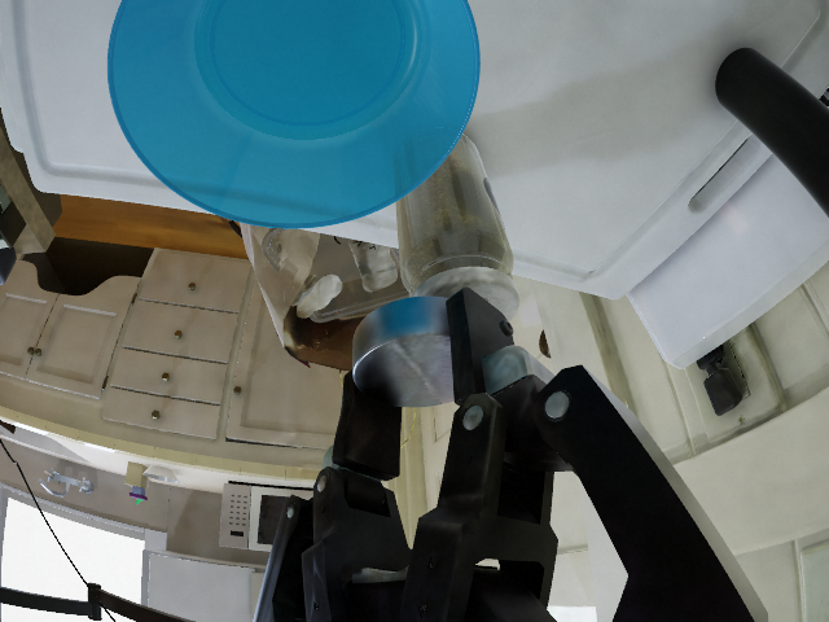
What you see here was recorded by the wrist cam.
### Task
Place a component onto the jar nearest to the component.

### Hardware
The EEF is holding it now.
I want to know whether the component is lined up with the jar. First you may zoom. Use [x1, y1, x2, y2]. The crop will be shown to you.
[210, 150, 560, 500]
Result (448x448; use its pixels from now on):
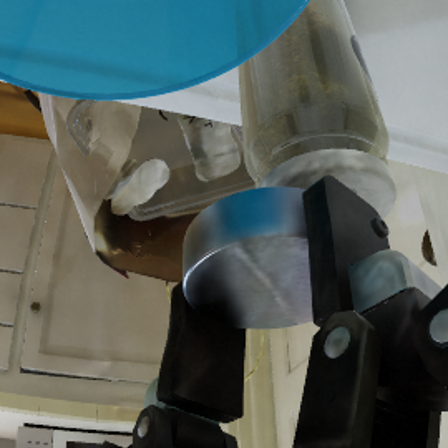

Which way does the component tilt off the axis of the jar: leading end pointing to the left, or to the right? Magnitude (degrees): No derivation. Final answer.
Left, 1.0°

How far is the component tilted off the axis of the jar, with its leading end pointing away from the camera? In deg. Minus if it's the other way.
6.7
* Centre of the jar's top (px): x=327, y=210
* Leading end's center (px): x=269, y=243
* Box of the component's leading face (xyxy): [184, 184, 353, 288]
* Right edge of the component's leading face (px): x=354, y=230
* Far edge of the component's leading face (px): x=279, y=286
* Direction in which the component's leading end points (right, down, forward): [-0.08, -0.76, 0.65]

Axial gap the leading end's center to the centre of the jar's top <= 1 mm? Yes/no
No
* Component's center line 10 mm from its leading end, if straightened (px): x=273, y=278
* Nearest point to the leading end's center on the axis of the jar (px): x=332, y=235
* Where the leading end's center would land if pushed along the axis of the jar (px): x=267, y=217
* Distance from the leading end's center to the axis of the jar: 16.4 mm
